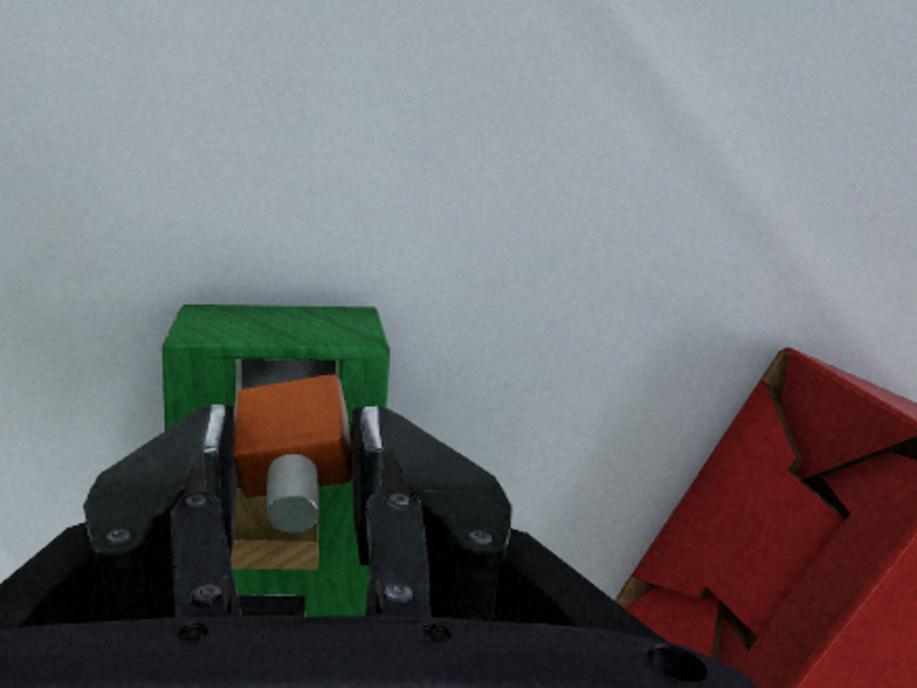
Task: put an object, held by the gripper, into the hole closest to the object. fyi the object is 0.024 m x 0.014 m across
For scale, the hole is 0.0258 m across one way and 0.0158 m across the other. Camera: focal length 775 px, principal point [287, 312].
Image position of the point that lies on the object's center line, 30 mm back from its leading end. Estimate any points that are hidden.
[292, 492]

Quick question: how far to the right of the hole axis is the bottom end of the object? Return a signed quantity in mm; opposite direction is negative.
1.2

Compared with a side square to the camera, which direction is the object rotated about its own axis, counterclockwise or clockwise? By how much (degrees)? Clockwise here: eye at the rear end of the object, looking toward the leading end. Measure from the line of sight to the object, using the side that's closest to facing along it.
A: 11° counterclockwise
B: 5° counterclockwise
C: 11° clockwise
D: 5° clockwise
A

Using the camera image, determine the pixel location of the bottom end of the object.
[291, 401]

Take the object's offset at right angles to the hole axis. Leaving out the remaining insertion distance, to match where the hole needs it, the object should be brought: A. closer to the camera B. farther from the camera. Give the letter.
B

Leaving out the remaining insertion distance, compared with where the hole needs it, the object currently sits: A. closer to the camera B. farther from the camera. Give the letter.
A

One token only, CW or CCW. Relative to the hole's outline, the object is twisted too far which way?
CCW

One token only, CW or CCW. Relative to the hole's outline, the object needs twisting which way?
CW

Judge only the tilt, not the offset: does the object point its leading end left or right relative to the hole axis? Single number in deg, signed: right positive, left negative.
-1

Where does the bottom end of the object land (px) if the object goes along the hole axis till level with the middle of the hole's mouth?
[292, 375]

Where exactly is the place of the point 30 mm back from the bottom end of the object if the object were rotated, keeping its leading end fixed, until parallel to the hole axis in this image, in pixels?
[290, 464]

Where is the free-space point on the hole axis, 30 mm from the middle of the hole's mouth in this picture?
[284, 445]

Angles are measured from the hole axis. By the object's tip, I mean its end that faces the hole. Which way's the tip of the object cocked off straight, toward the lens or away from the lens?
Toward

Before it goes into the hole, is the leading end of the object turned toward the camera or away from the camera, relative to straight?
toward

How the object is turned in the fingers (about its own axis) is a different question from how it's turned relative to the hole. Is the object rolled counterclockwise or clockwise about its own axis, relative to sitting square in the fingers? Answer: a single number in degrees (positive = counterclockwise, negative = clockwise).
12

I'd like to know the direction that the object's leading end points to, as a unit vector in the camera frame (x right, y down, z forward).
[0.00, -0.50, 0.87]

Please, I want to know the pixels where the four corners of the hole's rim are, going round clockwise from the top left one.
[234, 358], [341, 360], [339, 421], [234, 419]

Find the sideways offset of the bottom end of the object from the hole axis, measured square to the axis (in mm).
4.2 mm
